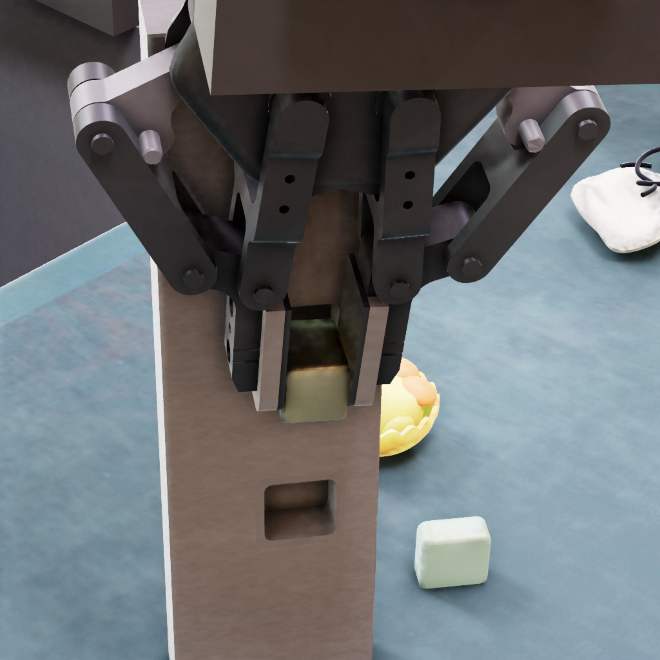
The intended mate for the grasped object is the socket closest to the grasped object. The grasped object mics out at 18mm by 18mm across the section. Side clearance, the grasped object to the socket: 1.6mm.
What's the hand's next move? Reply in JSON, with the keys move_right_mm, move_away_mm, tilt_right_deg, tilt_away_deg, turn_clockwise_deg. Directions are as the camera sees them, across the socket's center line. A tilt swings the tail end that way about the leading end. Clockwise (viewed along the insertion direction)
{"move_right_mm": 0.4, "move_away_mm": -0.4, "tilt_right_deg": -1, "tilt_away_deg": -1, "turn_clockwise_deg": -3}
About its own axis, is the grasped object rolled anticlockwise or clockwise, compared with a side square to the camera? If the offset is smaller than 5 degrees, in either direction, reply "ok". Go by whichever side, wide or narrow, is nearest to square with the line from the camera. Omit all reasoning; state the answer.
clockwise
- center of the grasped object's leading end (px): (301, 345)
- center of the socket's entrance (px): (301, 338)
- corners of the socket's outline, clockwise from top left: (262, 309), (339, 302), (338, 365), (263, 372)
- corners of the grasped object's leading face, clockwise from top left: (270, 320), (336, 316), (331, 369), (267, 373)
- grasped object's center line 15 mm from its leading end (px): (310, 378)
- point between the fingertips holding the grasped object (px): (310, 366)
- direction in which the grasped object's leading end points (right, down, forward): [-0.18, -0.58, 0.80]
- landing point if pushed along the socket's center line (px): (300, 339)
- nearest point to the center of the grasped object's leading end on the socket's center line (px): (302, 343)
